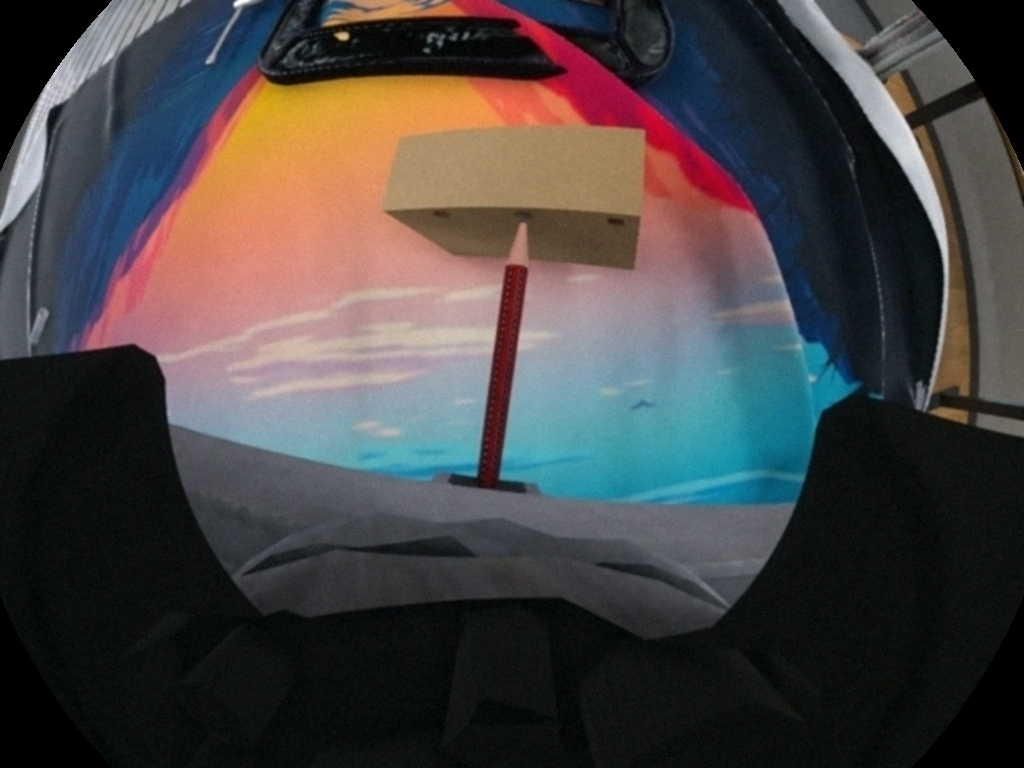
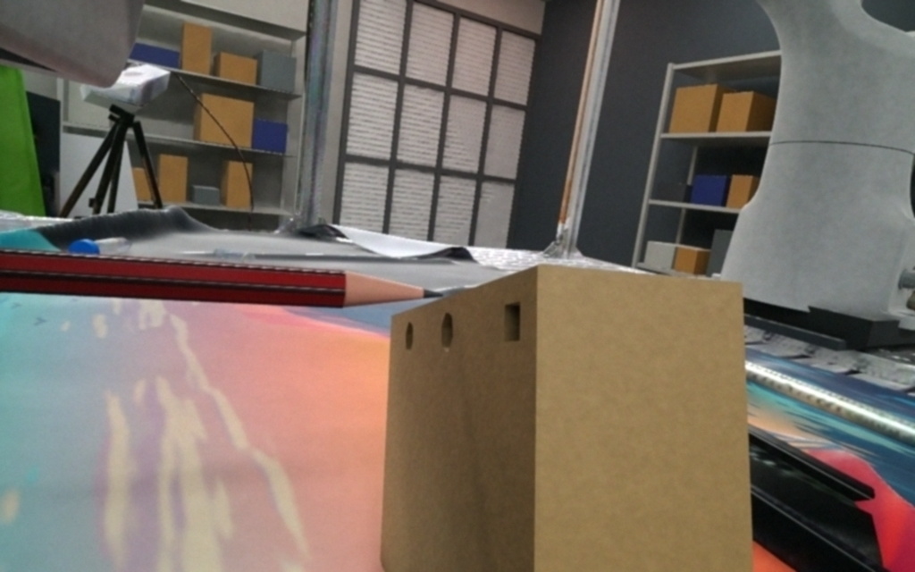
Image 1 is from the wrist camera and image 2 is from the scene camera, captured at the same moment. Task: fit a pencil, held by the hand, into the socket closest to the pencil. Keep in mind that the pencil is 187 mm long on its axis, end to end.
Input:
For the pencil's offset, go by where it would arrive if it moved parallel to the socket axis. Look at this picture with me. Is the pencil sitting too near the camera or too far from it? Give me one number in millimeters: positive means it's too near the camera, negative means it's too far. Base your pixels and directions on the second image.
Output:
+2 mm

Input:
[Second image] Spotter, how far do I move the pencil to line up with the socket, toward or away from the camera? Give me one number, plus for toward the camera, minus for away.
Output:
-2 mm

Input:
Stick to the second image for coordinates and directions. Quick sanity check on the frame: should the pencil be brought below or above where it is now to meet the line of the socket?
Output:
Below

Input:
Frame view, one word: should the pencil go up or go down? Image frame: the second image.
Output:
down
